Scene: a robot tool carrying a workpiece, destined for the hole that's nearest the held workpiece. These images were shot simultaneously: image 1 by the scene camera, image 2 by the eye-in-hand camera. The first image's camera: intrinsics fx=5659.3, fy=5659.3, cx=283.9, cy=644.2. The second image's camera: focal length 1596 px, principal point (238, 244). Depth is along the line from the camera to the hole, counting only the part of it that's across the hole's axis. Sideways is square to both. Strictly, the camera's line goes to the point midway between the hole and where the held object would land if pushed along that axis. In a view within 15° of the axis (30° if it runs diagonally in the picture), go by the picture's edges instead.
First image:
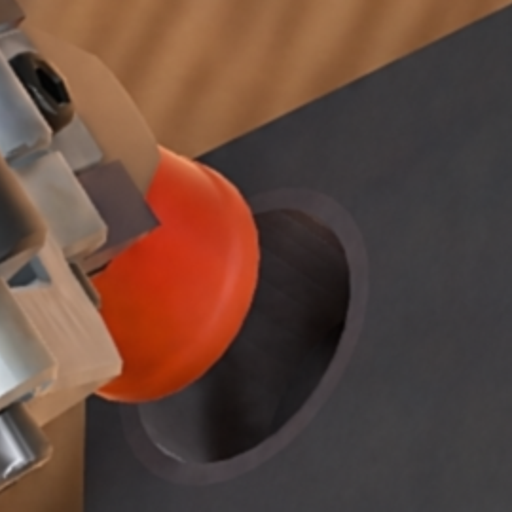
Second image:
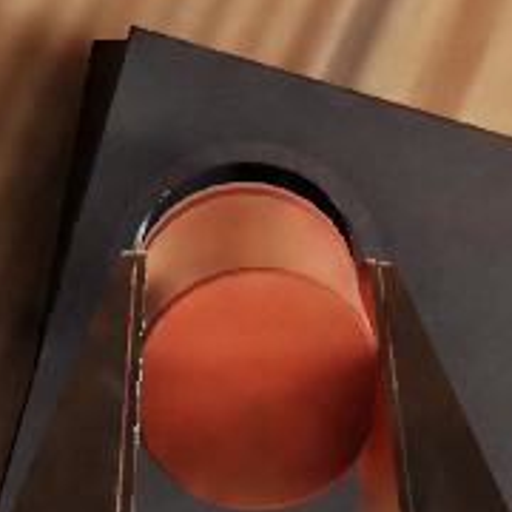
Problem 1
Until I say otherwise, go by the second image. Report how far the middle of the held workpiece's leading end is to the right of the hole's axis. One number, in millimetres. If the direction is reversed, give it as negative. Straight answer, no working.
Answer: -0.3
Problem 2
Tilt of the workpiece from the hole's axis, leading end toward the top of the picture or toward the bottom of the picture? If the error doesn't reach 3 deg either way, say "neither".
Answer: up
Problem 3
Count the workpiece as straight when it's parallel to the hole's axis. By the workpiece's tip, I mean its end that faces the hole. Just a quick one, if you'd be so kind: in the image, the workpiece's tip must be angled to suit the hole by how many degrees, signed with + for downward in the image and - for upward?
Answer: +10°
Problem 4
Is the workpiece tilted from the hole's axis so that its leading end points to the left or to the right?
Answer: left
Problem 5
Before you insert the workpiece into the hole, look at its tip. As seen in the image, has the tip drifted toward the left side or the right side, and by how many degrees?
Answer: The left side, 2 degrees
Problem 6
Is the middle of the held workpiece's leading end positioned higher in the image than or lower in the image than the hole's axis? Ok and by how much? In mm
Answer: 0.1 mm higher
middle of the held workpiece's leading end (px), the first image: (158, 284)
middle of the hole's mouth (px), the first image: (241, 335)
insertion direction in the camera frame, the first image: [0.64, 0.39, 0.66]
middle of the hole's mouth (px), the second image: (246, 281)
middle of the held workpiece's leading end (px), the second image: (243, 291)
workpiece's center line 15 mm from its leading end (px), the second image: (251, 350)
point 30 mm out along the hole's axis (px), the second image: (249, 328)
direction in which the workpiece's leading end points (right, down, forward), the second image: [-0.03, -0.24, 0.97]
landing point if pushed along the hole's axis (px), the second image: (243, 280)
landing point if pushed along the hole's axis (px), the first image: (238, 337)
